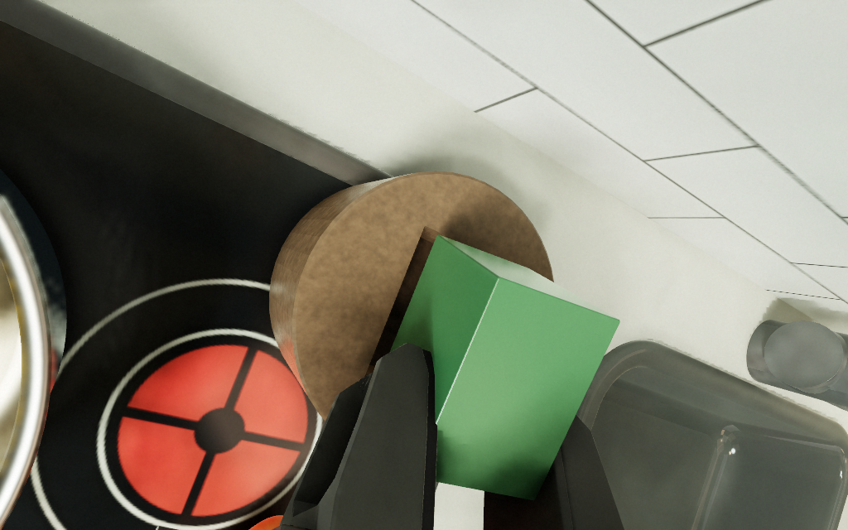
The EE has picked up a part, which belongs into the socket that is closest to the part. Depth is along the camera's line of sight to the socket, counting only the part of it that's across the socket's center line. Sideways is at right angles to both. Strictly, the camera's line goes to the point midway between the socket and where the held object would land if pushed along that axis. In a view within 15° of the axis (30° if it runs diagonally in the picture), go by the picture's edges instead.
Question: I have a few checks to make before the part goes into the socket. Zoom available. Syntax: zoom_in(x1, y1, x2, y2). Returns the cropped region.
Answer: zoom_in(280, 170, 600, 490)
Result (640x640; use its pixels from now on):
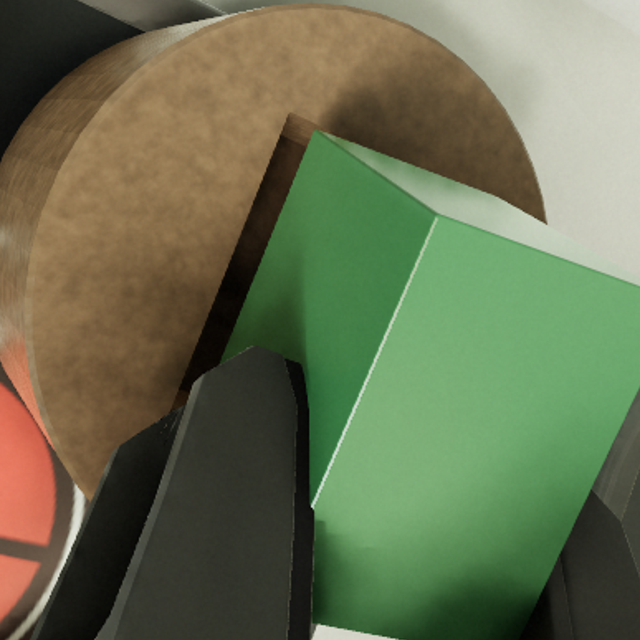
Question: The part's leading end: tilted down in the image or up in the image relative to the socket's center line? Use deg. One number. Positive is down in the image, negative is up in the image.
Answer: -13
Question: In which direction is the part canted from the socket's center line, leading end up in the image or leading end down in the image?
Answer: up
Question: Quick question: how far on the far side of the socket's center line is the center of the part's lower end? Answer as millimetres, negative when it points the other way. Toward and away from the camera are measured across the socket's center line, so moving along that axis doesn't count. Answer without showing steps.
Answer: -0.2
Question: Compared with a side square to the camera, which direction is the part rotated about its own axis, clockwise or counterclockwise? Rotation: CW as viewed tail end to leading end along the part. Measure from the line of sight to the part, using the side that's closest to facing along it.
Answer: counterclockwise
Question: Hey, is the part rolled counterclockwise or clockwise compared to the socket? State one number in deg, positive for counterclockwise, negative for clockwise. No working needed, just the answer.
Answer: +4
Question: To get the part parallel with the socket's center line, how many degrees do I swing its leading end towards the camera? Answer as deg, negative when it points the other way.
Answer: +6
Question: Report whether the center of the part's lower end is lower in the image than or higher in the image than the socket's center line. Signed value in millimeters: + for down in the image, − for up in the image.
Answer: -0.3
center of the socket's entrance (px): [322, 298]
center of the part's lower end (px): [349, 306]
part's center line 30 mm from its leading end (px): [446, 420]
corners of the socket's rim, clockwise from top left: [289, 111], [459, 193], [353, 472], [167, 416]
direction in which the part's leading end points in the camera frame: [-0.25, -0.25, 0.94]
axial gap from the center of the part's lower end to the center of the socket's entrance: 7.4 mm
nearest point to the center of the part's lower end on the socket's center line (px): [349, 309]
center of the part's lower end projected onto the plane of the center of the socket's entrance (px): [322, 295]
